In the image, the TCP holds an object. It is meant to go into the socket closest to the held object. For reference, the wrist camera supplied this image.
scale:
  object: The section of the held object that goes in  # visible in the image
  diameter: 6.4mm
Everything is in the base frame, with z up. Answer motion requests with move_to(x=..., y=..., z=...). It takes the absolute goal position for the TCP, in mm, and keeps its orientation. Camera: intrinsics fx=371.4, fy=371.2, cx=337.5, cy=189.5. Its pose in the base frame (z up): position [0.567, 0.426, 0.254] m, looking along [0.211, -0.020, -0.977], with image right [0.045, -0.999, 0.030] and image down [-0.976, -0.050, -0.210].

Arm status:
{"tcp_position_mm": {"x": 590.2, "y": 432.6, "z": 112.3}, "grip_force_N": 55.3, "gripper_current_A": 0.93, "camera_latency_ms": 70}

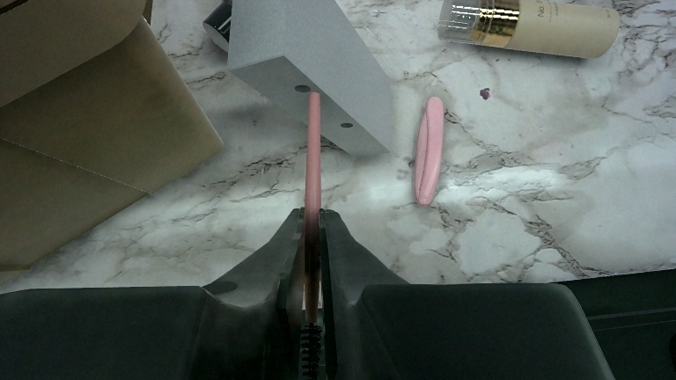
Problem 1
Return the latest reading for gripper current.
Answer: 0.93 A

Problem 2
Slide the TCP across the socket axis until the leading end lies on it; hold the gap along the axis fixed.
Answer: move_to(x=590.0, y=437.9, z=110.6)
